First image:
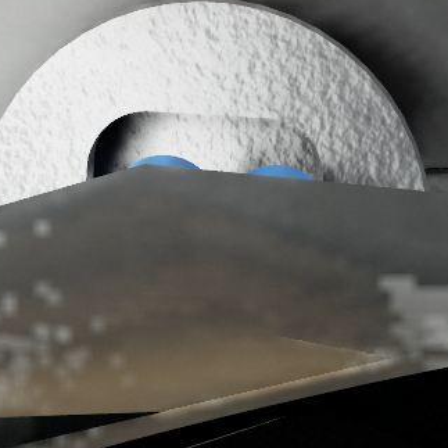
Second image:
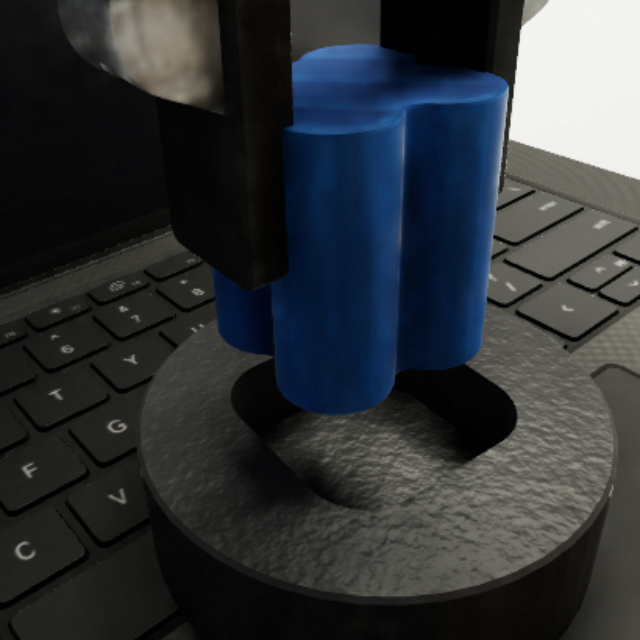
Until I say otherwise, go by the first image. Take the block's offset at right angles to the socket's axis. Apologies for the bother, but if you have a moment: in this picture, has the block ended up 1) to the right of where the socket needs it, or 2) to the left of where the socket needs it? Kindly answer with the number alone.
1

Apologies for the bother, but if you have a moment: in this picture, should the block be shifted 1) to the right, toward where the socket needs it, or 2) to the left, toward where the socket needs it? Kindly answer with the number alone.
2

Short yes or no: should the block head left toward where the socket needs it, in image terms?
Yes

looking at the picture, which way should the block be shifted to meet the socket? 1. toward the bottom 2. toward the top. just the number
2

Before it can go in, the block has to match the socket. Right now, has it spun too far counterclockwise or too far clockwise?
clockwise

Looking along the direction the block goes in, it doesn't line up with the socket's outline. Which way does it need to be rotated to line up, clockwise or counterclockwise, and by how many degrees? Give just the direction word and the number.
counterclockwise 2

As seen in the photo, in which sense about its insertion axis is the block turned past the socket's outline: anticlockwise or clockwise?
clockwise
